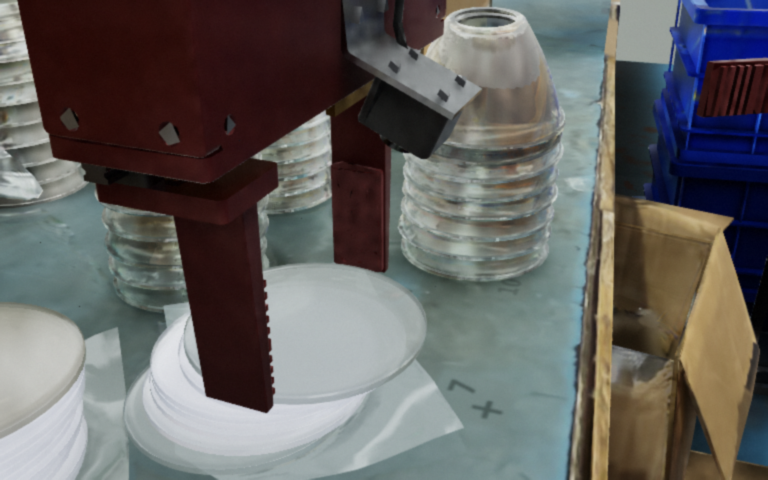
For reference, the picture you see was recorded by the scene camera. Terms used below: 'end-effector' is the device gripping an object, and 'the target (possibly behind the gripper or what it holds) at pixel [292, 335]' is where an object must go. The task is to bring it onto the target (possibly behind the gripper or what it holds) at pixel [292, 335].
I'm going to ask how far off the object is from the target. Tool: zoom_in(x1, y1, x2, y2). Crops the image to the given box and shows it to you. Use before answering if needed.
zoom_in(0, 50, 430, 480)
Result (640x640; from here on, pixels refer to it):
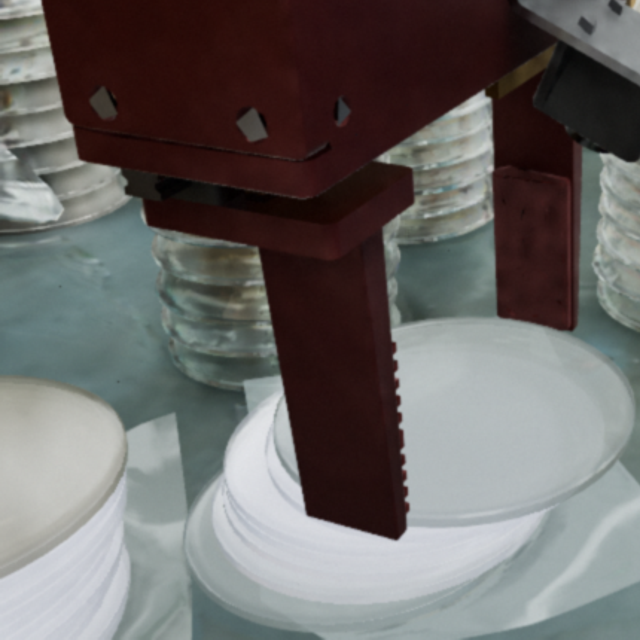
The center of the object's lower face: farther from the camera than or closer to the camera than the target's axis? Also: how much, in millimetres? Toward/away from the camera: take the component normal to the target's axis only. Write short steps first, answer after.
Leading end at (455, 412), target at (435, 424)
Gap along the axis ≈ 9.9 mm
Pushed straight on, it lands at (458, 446)
Its miss has a component of 24.4 px closer to the camera
Scale that way ≈ 2.23 px/mm
Offset = 24.4 / 2.23 = 10.9 mm
Final answer: 10.9 mm closer
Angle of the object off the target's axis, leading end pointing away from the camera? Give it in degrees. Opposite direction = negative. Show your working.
Leading end at (455, 412)
10 mm back along its center line: (453, 376)
If it were straight, that would be at (453, 376)
The difference has a component of 0.3 px closer to the camera
At about 2.15 px/mm, that's 0.3 / 2.15 = 0.1 mm
Its top leans asin(0.1 / 10) = 1° that way, so its leading end points farther from the camera
Final answer: 1
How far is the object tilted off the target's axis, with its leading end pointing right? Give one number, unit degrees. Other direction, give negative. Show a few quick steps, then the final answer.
Leading end at (455, 412)
10 mm back along its center line: (453, 376)
If it were straight, that would be at (453, 376)
The difference has a component of 0.2 px right
At about 4.26 px/mm, that's 0.2 / 4.26 = 0.0 mm
Its top leans asin(0.0 / 10) = 0° that way
Final answer: 0
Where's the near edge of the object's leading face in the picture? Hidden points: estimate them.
(465, 527)
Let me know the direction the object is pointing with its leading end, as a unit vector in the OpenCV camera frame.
[0.00, 0.89, 0.45]
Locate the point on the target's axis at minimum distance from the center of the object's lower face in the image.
(432, 390)
